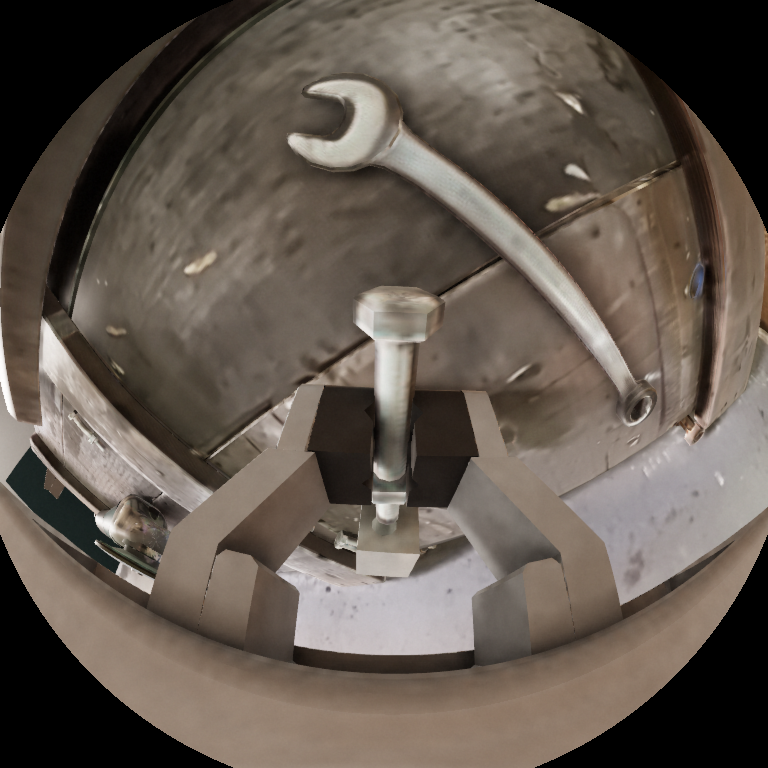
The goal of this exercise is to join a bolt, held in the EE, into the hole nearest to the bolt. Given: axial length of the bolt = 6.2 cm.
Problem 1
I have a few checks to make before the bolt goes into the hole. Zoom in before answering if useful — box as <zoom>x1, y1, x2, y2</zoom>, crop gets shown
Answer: <zoom>330, 450, 450, 570</zoom>
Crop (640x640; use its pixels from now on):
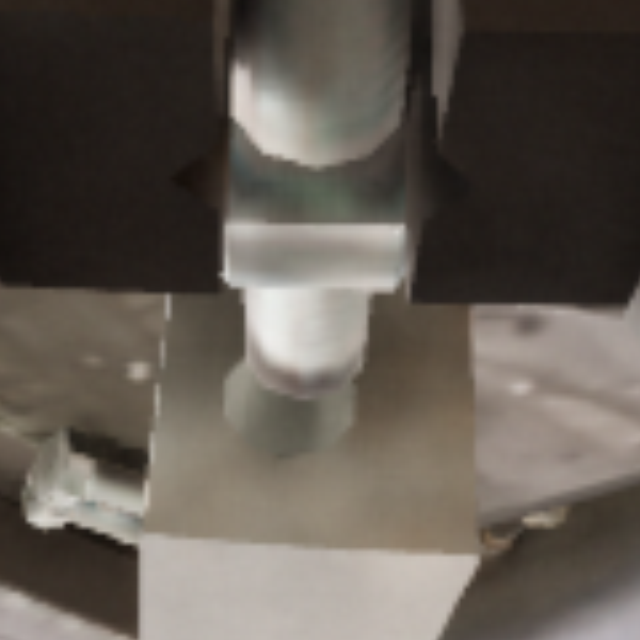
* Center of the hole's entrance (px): (289, 399)
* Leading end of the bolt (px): (304, 356)
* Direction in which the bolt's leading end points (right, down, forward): [-0.02, 0.83, 0.56]
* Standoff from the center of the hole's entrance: 3.6 mm
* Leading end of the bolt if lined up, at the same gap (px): (295, 370)
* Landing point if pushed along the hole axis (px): (298, 386)

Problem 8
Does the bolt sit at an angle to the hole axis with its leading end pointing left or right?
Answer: Right

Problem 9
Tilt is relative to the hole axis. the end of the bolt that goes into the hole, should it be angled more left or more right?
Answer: left

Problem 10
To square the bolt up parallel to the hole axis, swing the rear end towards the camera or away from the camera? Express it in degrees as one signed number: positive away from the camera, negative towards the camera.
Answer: 0

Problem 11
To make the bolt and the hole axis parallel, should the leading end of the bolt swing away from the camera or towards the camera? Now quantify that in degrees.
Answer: 0°
